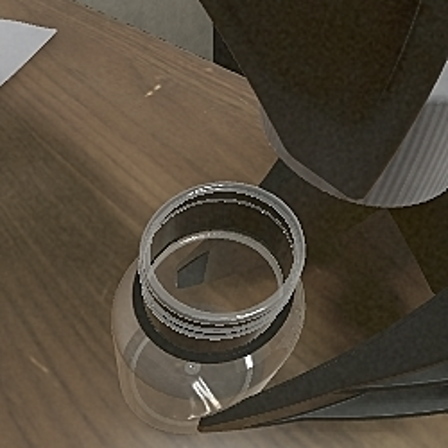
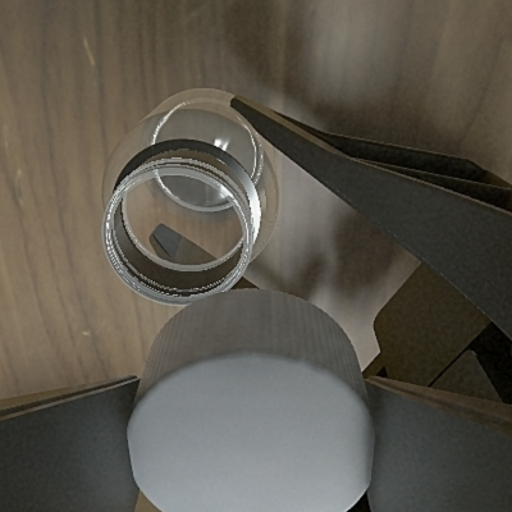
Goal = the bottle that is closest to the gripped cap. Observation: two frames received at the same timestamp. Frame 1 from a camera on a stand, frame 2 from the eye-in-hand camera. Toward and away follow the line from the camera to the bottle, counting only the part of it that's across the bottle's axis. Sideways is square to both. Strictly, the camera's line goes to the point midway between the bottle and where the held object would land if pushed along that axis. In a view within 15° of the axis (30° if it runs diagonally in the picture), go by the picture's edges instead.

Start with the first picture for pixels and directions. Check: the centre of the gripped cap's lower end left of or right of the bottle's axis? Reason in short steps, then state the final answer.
Leading end at (373, 111), bottle at (224, 244)
Gap along the axis ≈ 29.1 mm
Pushed straight on, it lands at (331, 226)
Its miss has a component of 95.6 px right
Scale that way ≈ 4.87 px/mm
Offset = 95.6 / 4.87 = 19.6 mm
=> Right
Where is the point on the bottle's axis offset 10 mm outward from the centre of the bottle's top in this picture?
(230, 212)
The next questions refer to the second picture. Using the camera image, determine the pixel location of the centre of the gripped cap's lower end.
(256, 381)
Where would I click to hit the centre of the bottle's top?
(176, 241)
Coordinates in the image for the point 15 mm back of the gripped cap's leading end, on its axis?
(256, 445)
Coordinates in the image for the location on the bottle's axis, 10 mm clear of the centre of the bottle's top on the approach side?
(169, 261)
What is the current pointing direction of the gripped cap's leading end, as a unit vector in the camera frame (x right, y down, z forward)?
[0.03, -0.44, 0.90]
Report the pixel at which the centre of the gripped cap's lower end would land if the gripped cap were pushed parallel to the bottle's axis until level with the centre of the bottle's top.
(255, 300)
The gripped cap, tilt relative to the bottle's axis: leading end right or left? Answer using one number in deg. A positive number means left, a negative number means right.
0
